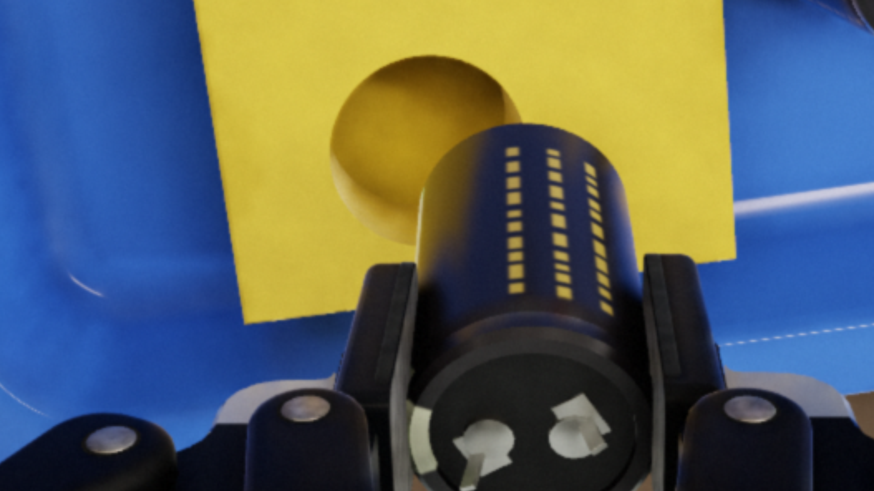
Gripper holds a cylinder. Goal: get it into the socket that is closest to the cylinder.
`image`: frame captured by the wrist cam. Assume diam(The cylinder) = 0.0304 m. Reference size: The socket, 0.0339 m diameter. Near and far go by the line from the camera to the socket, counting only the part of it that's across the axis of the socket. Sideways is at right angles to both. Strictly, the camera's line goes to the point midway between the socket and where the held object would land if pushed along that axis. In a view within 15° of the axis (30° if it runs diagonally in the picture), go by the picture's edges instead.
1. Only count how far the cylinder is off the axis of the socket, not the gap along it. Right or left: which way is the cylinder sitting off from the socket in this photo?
right
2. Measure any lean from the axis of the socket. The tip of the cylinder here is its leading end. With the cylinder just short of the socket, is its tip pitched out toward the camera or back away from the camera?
Out toward the camera
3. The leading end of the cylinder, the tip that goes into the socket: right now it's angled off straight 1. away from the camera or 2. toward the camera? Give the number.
2
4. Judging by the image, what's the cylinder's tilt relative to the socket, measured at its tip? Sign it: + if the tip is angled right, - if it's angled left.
12°
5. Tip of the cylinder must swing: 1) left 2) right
1
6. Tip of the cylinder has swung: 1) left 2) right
2
